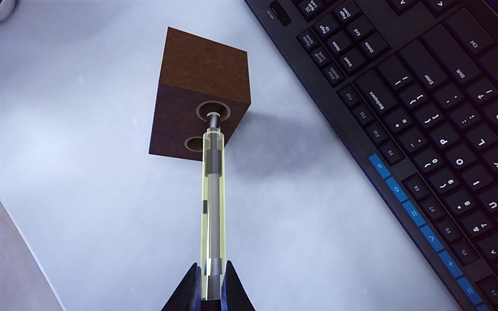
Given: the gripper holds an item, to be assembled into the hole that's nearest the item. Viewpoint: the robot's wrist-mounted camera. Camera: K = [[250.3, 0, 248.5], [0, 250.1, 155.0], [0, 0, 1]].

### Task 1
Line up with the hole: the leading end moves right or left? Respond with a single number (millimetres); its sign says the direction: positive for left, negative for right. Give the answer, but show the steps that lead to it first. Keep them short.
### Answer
Leading end at (213, 115), hole at (213, 112)
Gap along the axis ≈ 2.1 mm
Pushed straight in, it lands at (213, 112)
Its miss has a component of 0.3 px right
Scale that way ≈ 2.05 px/mm
Offset = 0.3 / 2.05 = 0.1 mm
=> 0.1
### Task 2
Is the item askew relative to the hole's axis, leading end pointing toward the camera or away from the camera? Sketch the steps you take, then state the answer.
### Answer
Leading end at (213, 115)
50 mm back along its center line: (213, 219)
If it were straight, that would be at (212, 216)
The difference has a component of 4.1 px away from the camera
At about 0.73 px/mm, that's 4.1 / 0.73 = 5.6 mm
Its tail end leans asin(5.6 / 50) = 6° that way, so its leading end points toward the camera
=> toward
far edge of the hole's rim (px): (213, 121)
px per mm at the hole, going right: 2.0
